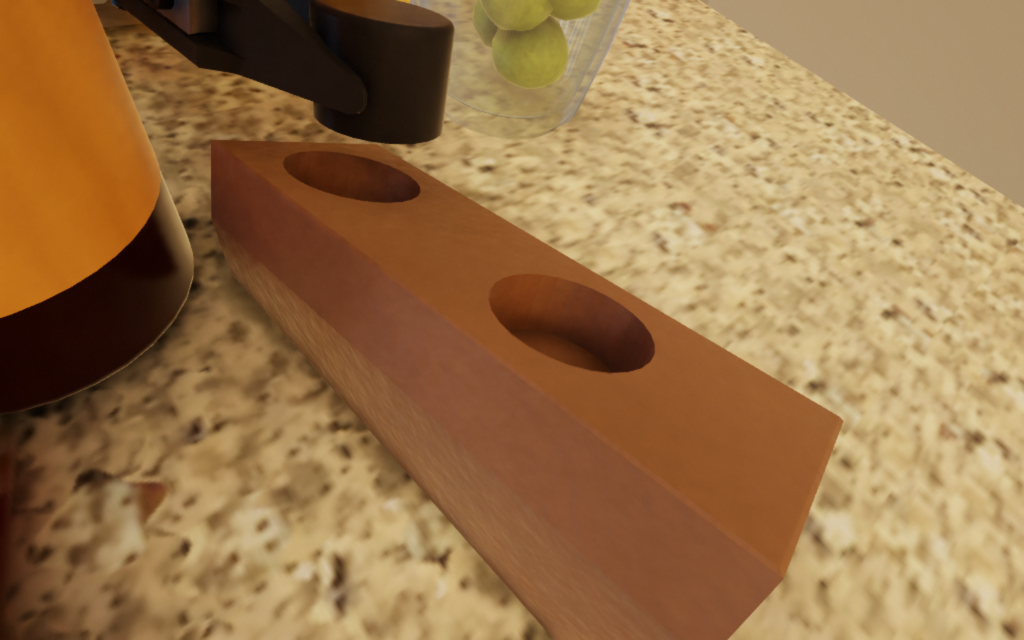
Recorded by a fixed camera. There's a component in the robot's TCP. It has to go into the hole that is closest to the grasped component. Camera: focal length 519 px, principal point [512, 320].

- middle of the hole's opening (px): [354, 175]
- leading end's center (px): [379, 119]
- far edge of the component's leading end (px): [381, 99]
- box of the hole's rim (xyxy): [283, 151, 420, 202]
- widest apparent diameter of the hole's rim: 139 px
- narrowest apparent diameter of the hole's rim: 43 px
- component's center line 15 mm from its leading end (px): [382, 53]
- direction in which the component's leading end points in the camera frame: [-0.20, 0.77, 0.61]
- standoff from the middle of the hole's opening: 14.1 mm
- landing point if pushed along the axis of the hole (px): [371, 174]
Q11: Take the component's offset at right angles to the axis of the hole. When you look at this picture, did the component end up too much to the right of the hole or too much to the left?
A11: right
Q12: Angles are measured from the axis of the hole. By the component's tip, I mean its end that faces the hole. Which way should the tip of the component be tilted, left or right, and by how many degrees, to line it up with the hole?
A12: Left, 6 degrees
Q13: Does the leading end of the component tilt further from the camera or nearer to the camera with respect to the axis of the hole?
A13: further
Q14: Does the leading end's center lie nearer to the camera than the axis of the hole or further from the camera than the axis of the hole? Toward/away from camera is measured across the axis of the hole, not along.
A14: further
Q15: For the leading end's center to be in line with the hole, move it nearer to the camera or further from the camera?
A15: nearer
